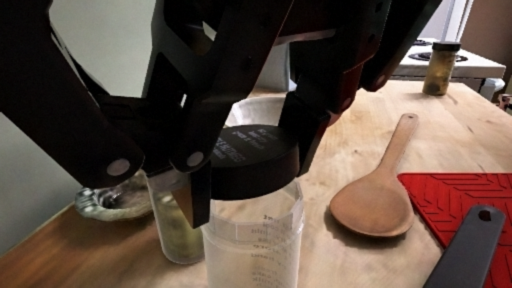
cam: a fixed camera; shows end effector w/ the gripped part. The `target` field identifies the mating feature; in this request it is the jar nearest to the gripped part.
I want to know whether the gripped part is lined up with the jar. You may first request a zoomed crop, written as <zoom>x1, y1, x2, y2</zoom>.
<zoom>100, 30, 330, 260</zoom>
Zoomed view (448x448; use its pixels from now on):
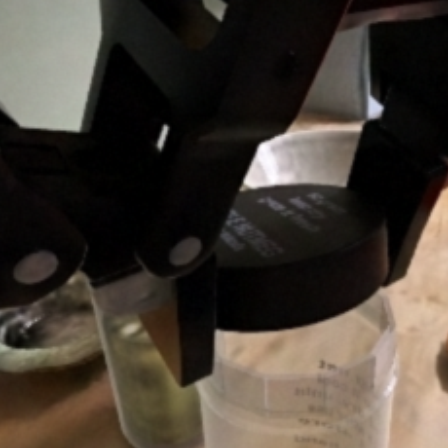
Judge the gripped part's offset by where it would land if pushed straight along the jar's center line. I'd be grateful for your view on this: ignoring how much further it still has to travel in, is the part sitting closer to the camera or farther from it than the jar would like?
farther
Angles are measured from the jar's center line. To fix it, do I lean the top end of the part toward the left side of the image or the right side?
Right side
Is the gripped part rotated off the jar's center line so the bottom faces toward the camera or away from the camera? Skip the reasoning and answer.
Toward
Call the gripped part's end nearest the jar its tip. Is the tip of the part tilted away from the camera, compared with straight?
No
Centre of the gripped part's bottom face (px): (277, 272)
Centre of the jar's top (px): (295, 311)
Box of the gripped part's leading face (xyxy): [166, 230, 388, 333]
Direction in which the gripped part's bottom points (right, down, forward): [0.11, 0.93, 0.36]
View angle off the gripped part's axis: 64 degrees
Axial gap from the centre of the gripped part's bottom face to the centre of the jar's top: 6 mm
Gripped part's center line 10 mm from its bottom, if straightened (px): (275, 233)
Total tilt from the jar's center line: 7 degrees
